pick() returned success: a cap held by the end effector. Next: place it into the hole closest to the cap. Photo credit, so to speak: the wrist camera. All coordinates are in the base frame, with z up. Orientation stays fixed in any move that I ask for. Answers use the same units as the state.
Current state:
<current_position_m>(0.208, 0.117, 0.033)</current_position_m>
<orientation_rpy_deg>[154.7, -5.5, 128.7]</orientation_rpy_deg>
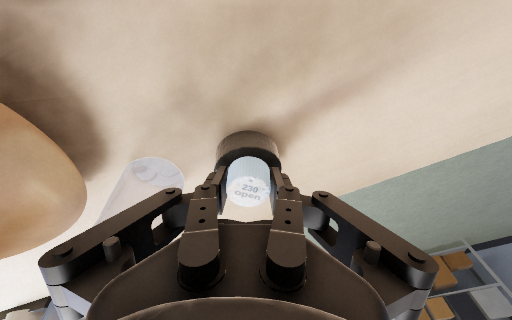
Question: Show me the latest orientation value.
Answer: [154.7, -5.5, 128.7]
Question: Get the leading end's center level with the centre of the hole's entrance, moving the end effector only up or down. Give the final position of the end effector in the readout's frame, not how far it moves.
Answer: (0.208, 0.117, 0.029)
